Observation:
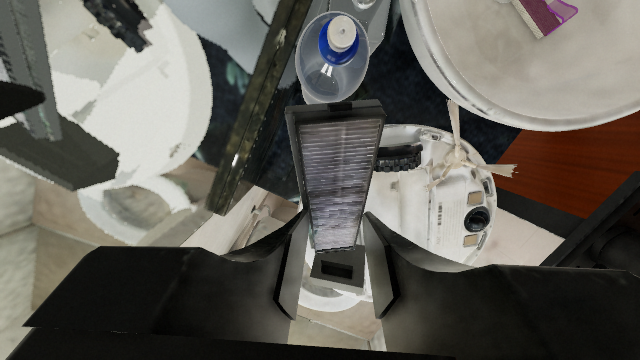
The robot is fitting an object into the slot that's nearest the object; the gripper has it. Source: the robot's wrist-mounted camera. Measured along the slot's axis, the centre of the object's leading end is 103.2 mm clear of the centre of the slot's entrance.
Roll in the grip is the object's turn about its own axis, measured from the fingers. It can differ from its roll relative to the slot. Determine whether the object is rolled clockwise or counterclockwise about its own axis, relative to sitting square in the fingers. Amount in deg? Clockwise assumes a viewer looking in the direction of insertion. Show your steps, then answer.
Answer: Across its leading end, its midline runs from (310, 249) to (353, 244)
Square in the fingers, that would run from (310, 245) to (353, 247)
So it's rolled about 9° counterclockwise
Final answer: Counterclockwise, 9°
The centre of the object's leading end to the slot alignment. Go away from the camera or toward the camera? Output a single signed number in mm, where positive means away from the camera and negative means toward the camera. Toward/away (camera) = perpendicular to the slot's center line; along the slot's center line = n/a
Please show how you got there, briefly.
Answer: Leading end at (332, 246), slot at (335, 269)
Gap along the axis ≈ 103.2 mm
Pushed straight in, it lands at (335, 276)
Its miss has a component of 7.4 px toward the camera
Scale that way ≈ 0.74 px/mm
Offset = 7.4 / 0.74 = 10.0 mm
Final answer: 10.0
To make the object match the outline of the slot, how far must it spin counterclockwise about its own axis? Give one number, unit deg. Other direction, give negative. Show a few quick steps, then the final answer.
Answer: Across its leading end, its midline runs from (310, 249) to (353, 244)
Matched to the slot, that would run from (311, 242) to (353, 250)
So it's rolled about 18° counterclockwise
Final answer: -18
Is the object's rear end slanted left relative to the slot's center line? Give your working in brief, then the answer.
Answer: Leading end at (332, 246)
50 mm back along its center line: (332, 222)
If it were straight, that would be at (328, 222)
The difference has a component of 3.5 px right
At about 1.19 px/mm, that's 3.5 / 1.19 = 2.9 mm
Its rear end leans asin(2.9 / 50) = 3° that way, so its leading end points left
Final answer: No
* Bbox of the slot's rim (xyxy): [319, 260, 352, 278]
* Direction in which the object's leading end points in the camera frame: [0.04, 0.67, 0.74]
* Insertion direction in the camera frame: [0.10, 0.67, 0.73]
